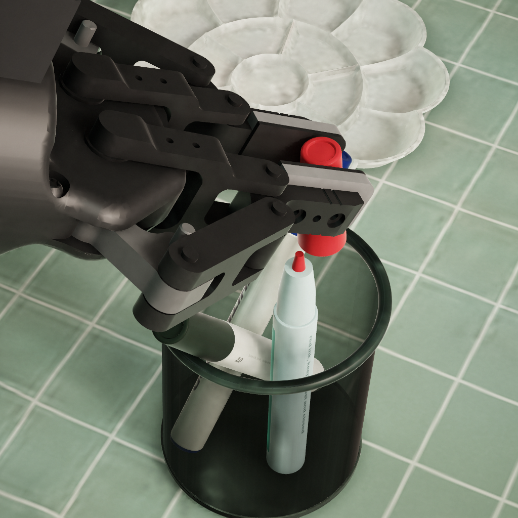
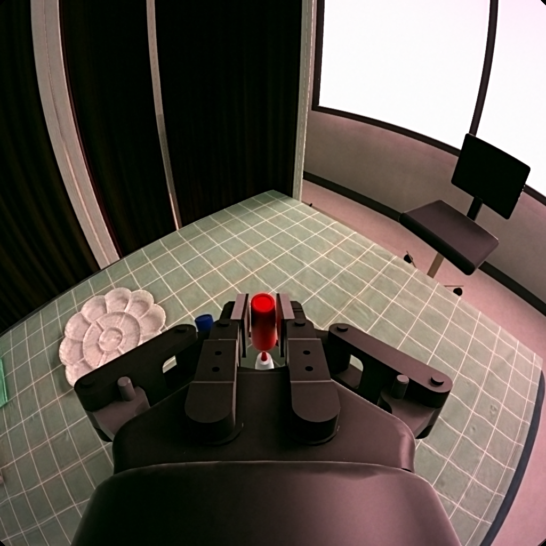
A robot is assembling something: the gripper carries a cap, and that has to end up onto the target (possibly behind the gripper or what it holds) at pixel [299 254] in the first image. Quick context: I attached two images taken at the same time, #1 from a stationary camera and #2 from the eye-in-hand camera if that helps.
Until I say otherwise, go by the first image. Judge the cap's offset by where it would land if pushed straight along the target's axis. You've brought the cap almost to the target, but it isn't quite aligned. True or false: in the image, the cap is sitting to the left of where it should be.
False

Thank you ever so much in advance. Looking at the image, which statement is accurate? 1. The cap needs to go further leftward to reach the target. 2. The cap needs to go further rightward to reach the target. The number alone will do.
1

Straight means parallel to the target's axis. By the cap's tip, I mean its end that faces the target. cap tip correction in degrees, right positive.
-3

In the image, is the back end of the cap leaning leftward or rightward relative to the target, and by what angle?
Leftward, 3°

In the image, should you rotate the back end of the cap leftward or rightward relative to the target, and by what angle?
Rightward, 3°

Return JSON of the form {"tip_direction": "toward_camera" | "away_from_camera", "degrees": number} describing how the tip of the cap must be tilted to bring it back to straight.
{"tip_direction": "toward_camera", "degrees": 2}

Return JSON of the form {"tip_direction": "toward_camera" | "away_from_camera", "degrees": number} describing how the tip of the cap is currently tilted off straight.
{"tip_direction": "away_from_camera", "degrees": 2}

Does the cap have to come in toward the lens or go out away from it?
in
